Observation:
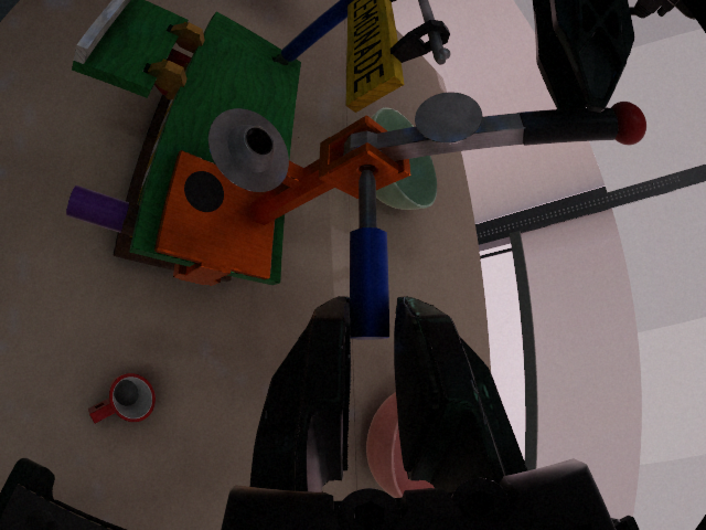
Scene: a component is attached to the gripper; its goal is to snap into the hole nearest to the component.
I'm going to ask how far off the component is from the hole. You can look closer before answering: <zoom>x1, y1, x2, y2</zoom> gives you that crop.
<zoom>310, 150, 430, 270</zoom>
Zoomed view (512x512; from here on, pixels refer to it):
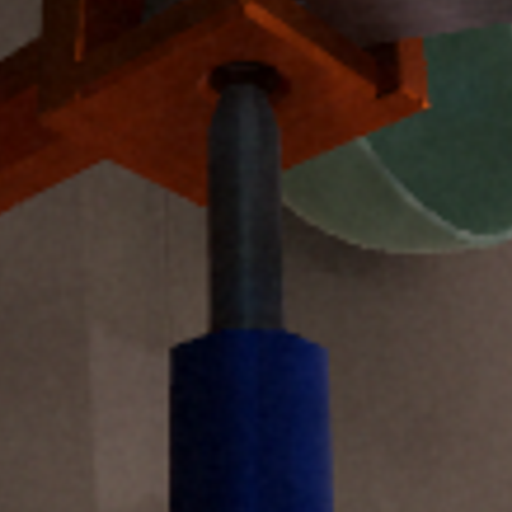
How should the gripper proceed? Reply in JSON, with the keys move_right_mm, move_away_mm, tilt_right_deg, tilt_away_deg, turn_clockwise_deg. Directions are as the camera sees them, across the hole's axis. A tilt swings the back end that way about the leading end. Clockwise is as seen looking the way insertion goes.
{"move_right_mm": 0.2, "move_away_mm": 4.7, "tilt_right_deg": 0, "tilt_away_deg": 0, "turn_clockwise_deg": 0}
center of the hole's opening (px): (244, 85)
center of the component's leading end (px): (242, 92)
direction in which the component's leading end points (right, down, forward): [0.00, -0.96, 0.29]
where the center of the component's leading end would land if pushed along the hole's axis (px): (242, 56)
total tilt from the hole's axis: 0°
